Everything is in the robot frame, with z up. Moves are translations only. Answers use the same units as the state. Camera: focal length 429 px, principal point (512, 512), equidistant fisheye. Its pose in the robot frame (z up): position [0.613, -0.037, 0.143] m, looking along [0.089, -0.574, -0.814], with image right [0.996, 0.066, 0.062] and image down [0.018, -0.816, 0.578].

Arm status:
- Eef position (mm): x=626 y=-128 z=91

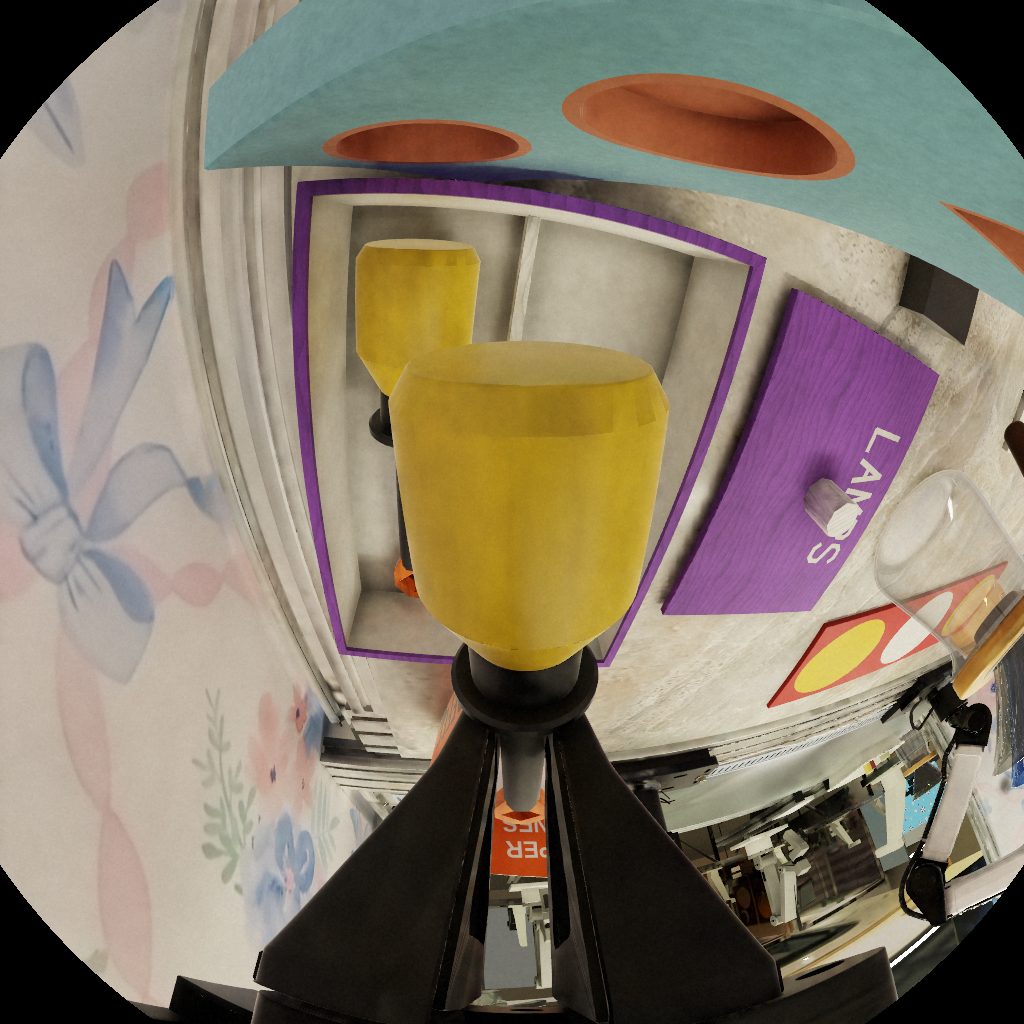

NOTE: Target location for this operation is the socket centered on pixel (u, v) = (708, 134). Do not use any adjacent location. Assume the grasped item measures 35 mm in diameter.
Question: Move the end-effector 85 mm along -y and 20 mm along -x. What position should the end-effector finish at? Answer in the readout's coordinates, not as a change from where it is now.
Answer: x=606 y=-213 z=91

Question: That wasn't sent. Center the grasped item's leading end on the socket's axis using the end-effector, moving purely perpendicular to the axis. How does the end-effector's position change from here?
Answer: x=24 y=0 z=-9
